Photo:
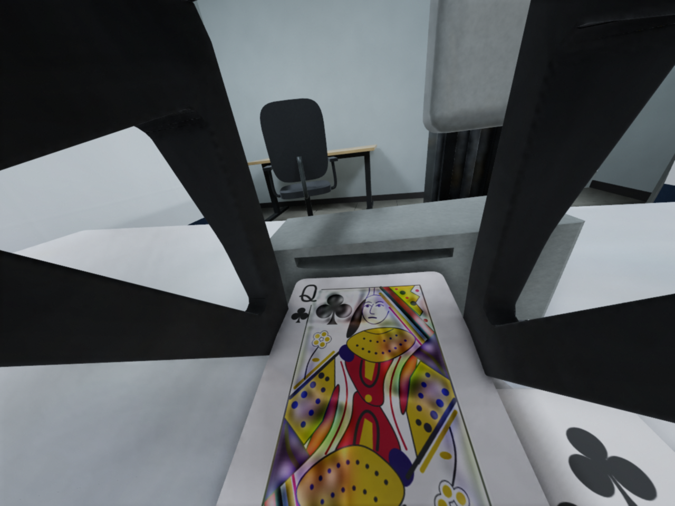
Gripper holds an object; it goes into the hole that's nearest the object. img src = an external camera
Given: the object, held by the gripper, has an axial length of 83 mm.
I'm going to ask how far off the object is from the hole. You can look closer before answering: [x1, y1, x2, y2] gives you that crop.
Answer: [240, 166, 580, 506]
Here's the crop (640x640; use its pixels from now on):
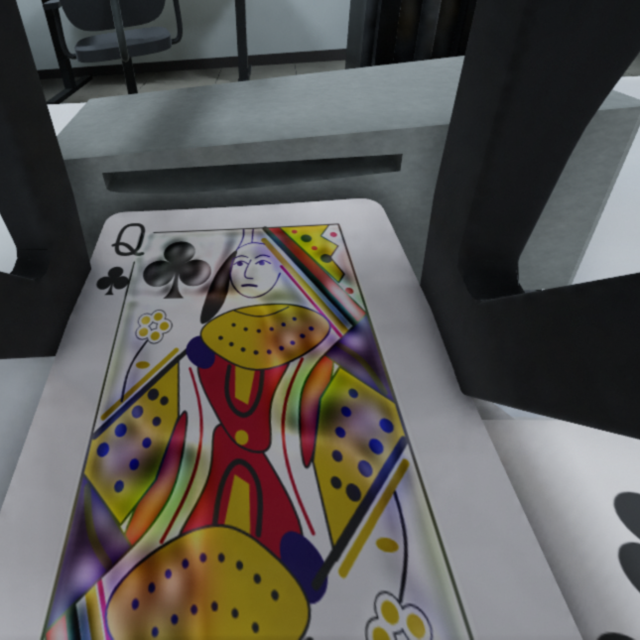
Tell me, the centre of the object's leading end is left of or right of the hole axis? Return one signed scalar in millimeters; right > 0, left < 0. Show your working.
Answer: Leading end at (235, 206), hole at (245, 176)
Gap along the axis ≈ 3.5 mm
Pushed straight in, it lands at (235, 196)
Its miss has a component of 11.5 px left
Scale that way ≈ 4.82 px/mm
Offset = 11.5 / 4.82 = 2.4 mm
Answer: -2.4
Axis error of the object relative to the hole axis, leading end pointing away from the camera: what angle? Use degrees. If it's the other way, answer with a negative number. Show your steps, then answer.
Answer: Leading end at (235, 206)
50 mm back along its center line: (245, 534)
If it were straight, that would be at (249, 512)
The difference has a component of 27.4 px farther from the camera
At about 4.57 px/mm, that's 27.4 / 4.57 = 6.0 mm
Its tail end leans asin(6.0 / 50) = 7° that way, so its leading end points closer to the camera
Answer: -7
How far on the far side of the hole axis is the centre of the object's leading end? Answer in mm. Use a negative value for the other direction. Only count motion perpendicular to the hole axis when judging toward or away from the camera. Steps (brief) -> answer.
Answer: Leading end at (235, 206), hole at (245, 176)
Gap along the axis ≈ 3.5 mm
Pushed straight in, it lands at (235, 196)
Its miss has a component of 19.5 px farther from the camera
Scale that way ≈ 4.05 px/mm
Offset = 19.5 / 4.05 = 4.8 mm
Answer: 4.8
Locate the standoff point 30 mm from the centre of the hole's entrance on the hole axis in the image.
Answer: (255, 286)
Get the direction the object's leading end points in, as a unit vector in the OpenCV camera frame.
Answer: [0.09, -0.58, 0.81]
